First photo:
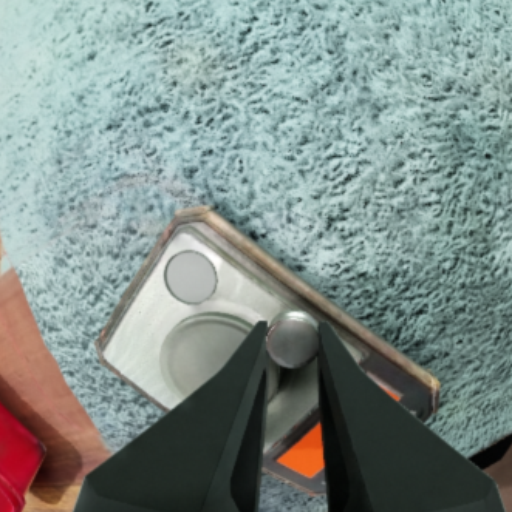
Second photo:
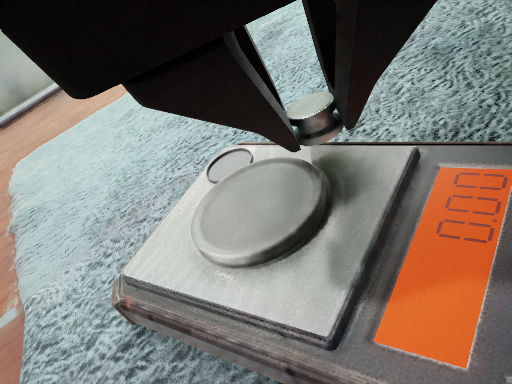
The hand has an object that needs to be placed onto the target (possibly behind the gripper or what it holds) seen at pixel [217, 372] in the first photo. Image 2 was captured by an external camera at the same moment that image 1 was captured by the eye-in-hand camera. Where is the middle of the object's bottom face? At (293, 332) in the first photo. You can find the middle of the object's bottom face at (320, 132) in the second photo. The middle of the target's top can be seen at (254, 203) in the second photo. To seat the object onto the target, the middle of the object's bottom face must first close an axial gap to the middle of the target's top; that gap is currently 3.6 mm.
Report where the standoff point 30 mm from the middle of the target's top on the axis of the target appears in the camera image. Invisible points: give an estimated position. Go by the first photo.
(196, 420)
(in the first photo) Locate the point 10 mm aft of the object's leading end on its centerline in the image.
(292, 343)
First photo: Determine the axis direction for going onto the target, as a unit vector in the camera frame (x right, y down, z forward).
[-0.01, -0.12, 0.99]
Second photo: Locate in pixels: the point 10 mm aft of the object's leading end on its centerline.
(310, 106)
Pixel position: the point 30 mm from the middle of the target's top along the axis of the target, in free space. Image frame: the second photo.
(212, 128)
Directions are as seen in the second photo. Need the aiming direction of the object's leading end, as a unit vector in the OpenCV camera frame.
[0.40, 0.76, 0.51]
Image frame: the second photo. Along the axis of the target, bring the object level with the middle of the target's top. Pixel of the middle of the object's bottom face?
(323, 140)
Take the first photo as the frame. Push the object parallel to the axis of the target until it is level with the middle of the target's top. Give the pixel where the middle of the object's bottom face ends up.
(293, 328)
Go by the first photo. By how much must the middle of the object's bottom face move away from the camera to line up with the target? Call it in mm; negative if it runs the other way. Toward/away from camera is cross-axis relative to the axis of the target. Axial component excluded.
25.5
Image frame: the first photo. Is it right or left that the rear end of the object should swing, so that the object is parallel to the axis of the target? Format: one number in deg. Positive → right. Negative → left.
1
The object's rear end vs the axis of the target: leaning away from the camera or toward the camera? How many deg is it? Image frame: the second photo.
Away, 5°
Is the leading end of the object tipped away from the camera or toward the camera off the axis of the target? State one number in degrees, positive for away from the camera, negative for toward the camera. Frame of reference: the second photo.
-5
